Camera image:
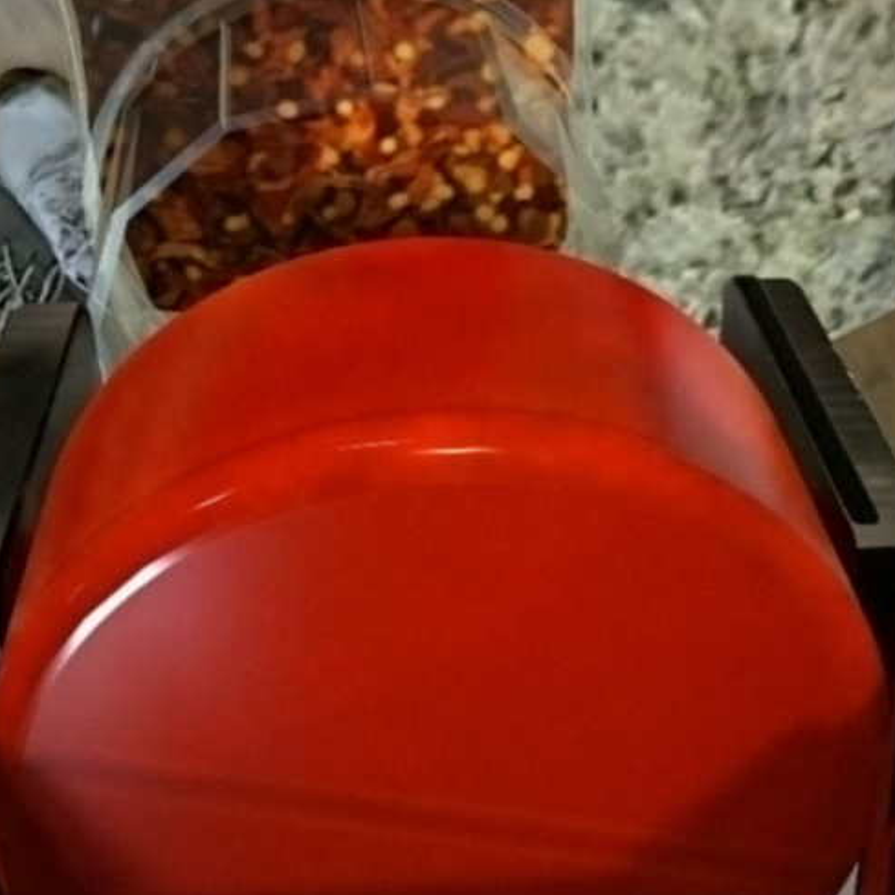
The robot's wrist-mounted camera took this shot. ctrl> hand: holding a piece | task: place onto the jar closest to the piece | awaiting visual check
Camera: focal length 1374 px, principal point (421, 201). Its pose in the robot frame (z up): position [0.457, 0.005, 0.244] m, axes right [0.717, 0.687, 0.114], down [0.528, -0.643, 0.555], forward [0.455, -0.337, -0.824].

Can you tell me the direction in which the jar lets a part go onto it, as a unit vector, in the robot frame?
[0.00, 0.00, -1.00]

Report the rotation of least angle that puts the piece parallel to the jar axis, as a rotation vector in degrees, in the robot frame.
[3, 8, 0]

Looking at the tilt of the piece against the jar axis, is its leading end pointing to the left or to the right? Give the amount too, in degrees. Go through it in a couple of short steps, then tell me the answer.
Leading end at (423, 570)
20 mm back along its center line: (439, 790)
If it were straight, that would be at (459, 817)
The difference has a component of 16.7 px to the left
At about 16.08 px/mm, that's 16.7 / 16.08 = 1.0 mm
Its tail end leans asin(1.0 / 20) = 3° that way, so its leading end points to the right
Final answer: Right, 3°

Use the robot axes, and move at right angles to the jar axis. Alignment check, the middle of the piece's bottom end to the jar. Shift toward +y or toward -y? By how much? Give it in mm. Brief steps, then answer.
Move to the right ≈ -2.3 mm, along [0.66, 0.75, 0.00]
Move away from the viewer ≈ 0.0 mm, along [0.75, -0.66, 0.00]
y: -2.3 × 0.75 + 0.0 × -0.66 = -1.7 mm
Final answer: -y, 1.7 mm

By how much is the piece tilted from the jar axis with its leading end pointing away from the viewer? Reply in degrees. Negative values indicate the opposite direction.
8

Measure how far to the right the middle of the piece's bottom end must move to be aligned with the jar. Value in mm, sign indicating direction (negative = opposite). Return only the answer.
-2.3

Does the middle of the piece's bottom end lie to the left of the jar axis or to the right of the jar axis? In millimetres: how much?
Right, 2.3 mm

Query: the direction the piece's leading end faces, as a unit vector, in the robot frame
[0.14, -0.05, -0.99]

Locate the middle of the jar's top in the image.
(361, 322)

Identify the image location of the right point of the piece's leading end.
(799, 527)

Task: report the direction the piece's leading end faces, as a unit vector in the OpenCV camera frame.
[-0.05, -0.44, 0.90]

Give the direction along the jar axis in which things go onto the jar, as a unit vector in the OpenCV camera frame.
[-0.11, -0.55, 0.82]

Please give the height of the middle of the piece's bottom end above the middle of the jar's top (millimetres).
30.0 mm

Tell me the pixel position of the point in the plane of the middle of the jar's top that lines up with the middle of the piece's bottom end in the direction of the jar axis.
(385, 319)
